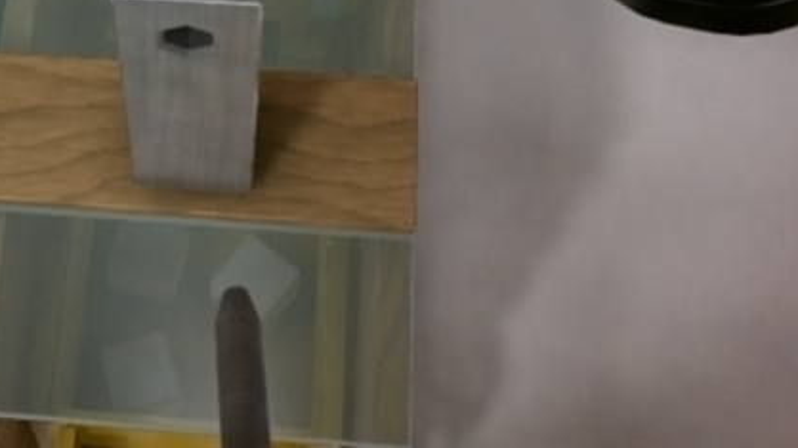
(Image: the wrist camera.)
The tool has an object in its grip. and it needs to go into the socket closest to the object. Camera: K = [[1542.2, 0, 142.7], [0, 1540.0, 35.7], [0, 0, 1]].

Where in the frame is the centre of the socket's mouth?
[187, 41]

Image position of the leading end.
[235, 292]

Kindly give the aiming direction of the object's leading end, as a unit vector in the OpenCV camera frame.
[-0.01, -0.70, 0.71]

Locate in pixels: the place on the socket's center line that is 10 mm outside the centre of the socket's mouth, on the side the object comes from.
[181, 106]

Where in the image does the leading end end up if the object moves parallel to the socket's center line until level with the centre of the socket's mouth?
[251, 52]

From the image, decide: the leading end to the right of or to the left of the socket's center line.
Right

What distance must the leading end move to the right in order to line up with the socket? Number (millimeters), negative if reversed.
-9

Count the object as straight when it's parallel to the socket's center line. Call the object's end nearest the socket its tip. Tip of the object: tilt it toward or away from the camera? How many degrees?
Toward, 18.3°

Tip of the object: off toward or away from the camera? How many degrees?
Away, 18.3°

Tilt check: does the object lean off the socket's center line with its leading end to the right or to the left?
Left

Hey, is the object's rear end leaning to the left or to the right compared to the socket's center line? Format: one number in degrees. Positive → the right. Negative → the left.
6.0
